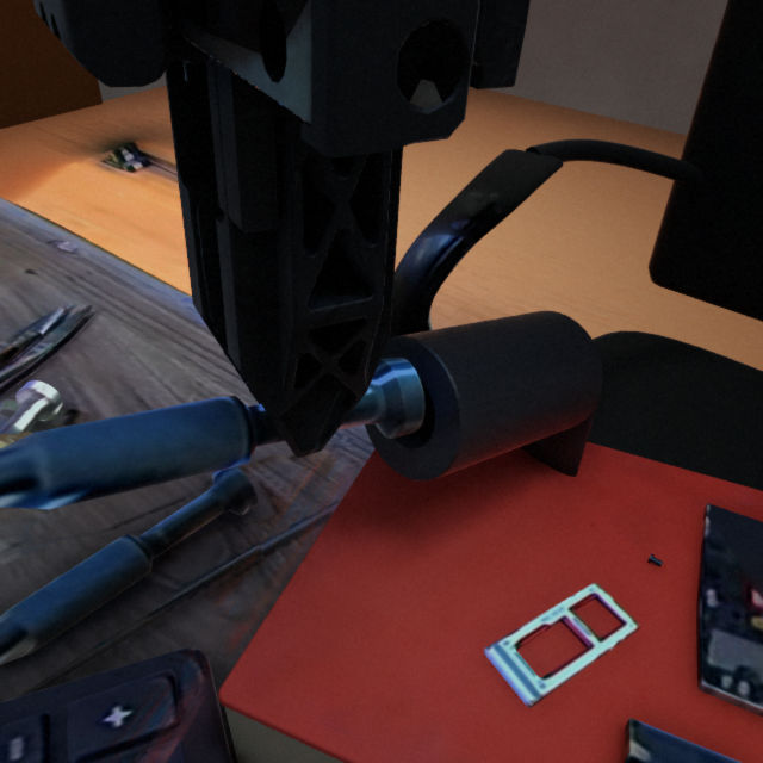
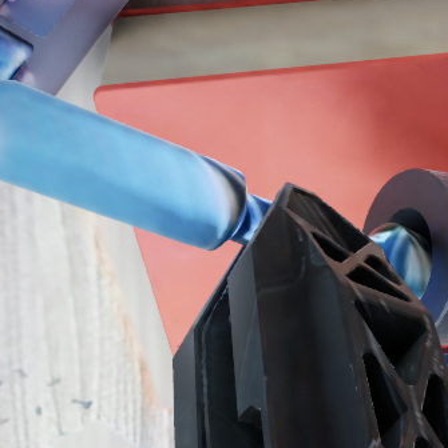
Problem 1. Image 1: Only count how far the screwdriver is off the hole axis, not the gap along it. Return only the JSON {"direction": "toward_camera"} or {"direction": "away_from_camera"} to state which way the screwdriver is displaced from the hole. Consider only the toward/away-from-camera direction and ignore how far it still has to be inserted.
{"direction": "toward_camera"}
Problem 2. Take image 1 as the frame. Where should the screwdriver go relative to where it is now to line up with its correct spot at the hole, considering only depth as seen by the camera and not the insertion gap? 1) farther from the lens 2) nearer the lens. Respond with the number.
1
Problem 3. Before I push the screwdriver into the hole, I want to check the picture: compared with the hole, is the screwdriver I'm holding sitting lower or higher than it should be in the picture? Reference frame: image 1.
higher
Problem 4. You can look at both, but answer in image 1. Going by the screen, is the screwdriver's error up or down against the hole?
The error is up on the screen.
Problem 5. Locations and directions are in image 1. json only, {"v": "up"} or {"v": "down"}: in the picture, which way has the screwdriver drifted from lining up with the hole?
{"v": "up"}
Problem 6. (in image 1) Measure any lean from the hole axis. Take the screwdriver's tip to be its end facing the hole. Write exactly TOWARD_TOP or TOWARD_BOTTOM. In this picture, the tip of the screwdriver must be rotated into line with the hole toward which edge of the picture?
TOWARD_TOP
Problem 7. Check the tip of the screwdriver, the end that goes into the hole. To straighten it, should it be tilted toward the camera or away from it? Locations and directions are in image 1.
Away from it
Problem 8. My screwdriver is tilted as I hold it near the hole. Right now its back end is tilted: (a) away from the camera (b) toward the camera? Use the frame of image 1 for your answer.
a
